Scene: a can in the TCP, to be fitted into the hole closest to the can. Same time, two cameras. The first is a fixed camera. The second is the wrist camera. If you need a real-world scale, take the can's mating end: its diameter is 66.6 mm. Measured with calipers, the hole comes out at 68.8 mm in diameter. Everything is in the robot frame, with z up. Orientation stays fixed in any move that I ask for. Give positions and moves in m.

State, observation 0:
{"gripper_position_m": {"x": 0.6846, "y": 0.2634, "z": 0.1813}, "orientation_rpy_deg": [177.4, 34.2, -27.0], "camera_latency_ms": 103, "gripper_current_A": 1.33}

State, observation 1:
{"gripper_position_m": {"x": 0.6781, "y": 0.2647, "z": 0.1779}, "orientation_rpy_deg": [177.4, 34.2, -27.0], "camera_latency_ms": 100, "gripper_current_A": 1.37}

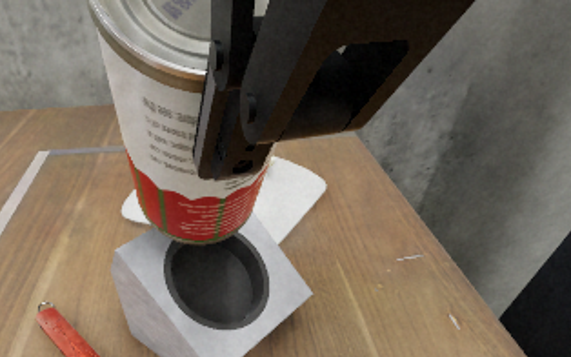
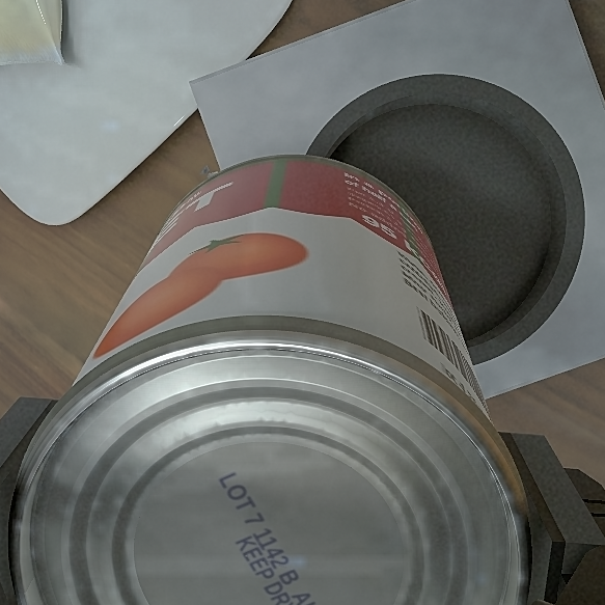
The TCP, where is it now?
{"x": 0.6781, "y": 0.2647, "z": 0.1779}
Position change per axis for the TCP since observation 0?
{"x": -0.0065, "y": 0.0013, "z": -0.0034}
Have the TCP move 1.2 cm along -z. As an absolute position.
{"x": 0.6781, "y": 0.2647, "z": 0.1659}
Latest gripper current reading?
1.37 A
